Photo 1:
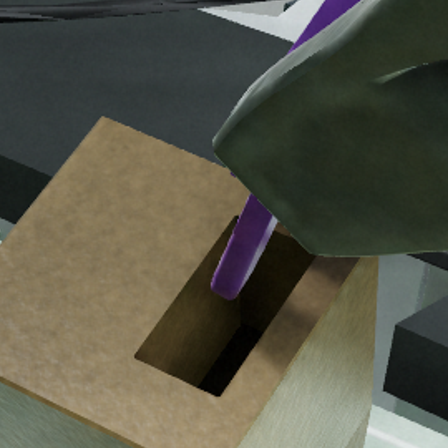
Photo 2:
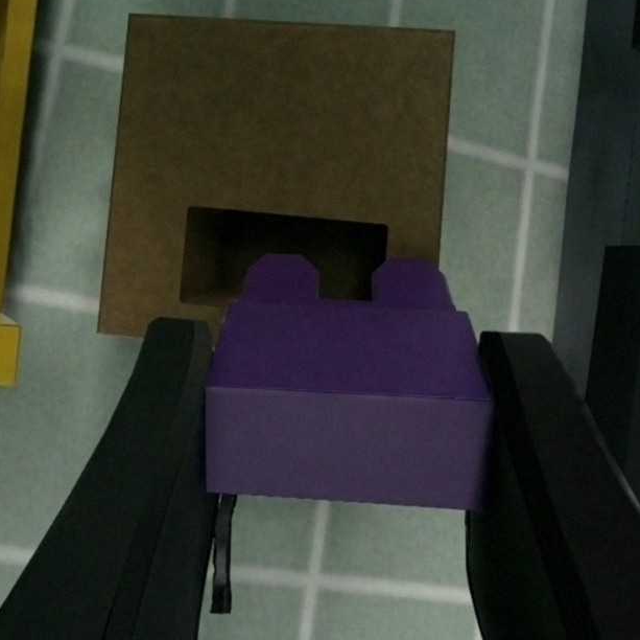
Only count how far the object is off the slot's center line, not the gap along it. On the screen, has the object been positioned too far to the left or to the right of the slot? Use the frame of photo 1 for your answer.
It has been positioned too far to the right.
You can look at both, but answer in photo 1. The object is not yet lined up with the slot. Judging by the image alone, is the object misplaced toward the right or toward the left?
Toward the right
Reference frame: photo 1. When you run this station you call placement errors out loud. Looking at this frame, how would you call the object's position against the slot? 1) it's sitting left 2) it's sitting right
2
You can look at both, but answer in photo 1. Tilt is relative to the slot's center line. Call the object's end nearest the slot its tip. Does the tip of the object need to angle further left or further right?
Further right
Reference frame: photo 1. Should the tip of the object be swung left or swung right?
It should be swung right.
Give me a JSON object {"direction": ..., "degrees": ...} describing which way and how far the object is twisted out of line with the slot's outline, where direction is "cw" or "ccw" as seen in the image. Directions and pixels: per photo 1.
{"direction": "ccw", "degrees": 3}
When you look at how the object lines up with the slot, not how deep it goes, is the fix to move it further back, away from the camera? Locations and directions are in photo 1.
No
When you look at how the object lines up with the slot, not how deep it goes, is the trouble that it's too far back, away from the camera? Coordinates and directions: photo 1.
Yes
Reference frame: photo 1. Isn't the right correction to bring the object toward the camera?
Yes
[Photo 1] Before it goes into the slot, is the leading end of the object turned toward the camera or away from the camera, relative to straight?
away
